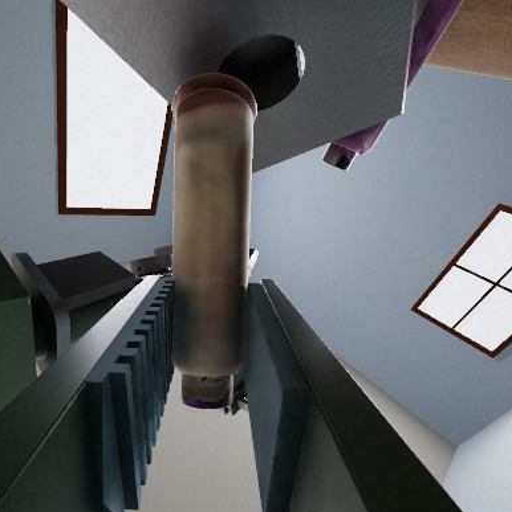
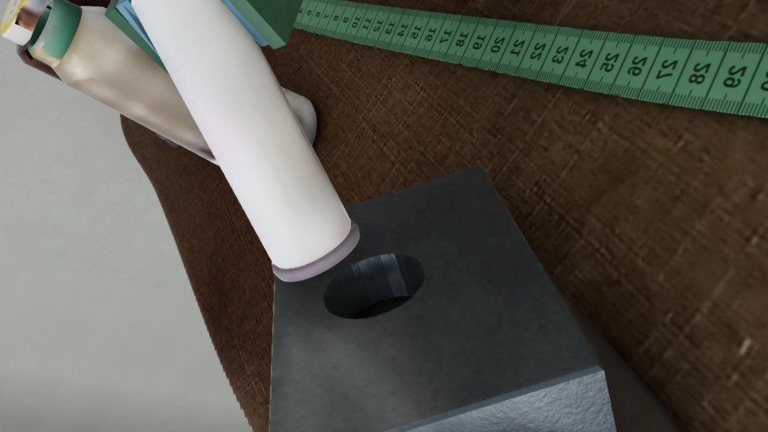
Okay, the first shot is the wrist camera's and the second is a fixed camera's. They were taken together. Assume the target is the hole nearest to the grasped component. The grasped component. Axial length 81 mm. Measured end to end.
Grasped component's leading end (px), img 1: (214, 107)
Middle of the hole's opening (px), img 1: (258, 79)
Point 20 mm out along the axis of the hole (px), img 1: (268, 148)
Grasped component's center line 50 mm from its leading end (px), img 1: (209, 287)
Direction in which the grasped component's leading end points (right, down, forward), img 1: [0.03, -1.00, 0.02]
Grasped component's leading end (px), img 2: (318, 253)
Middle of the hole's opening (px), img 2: (373, 284)
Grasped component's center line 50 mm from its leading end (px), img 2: (215, 67)
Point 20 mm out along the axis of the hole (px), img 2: (348, 212)
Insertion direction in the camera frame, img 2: [0.28, 0.85, 0.45]
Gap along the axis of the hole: 8.0 mm
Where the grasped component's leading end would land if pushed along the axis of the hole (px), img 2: (328, 279)
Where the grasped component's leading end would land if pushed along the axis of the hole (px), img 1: (211, 80)
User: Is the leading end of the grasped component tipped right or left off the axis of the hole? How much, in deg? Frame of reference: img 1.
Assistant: Right, 8.8°
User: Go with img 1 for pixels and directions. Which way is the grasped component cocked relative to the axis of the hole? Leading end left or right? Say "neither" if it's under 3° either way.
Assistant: Right
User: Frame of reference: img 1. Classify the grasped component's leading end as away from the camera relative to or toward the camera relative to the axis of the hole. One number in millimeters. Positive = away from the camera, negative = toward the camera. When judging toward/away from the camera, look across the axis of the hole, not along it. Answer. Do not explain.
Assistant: -4.6
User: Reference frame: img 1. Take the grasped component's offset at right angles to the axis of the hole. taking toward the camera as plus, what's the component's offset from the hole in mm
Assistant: +4.6 mm
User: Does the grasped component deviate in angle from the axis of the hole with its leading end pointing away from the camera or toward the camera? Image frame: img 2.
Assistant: Toward
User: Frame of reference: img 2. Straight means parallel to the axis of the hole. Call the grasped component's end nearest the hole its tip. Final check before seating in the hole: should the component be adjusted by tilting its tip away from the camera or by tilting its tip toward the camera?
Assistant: It should be adjusted by tilting its tip 5.1° away from the camera.
